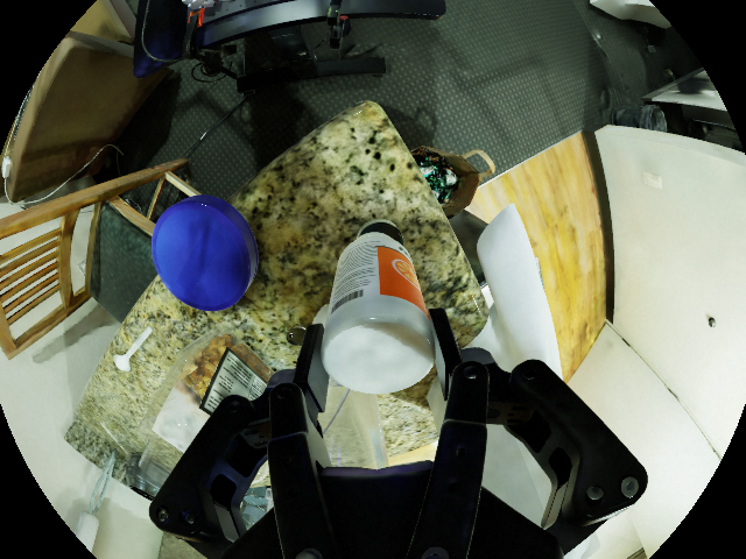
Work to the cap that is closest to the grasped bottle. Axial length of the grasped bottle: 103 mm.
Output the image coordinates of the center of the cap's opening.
[380, 244]
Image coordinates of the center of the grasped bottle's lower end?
[374, 255]
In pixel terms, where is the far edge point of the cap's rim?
[385, 264]
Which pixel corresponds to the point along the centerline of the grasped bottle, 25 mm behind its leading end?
[375, 271]
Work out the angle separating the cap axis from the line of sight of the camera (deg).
21
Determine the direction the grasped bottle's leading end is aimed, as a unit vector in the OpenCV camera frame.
[-0.01, -0.51, 0.86]
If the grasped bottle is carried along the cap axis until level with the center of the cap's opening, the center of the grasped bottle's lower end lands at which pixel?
[371, 241]
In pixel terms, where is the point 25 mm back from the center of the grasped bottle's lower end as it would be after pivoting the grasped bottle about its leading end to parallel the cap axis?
[377, 270]
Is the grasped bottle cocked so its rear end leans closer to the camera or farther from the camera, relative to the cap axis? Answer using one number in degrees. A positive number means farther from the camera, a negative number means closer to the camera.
+2
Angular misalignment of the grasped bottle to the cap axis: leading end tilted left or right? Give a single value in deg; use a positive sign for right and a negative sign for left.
+4
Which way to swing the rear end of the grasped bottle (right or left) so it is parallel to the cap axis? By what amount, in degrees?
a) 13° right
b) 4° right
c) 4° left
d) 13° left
b
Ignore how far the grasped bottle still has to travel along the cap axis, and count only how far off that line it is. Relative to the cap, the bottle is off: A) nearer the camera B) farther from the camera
A
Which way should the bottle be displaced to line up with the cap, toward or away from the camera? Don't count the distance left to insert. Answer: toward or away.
away
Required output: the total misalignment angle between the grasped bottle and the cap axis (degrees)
5
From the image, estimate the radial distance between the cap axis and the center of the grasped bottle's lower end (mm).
8.4
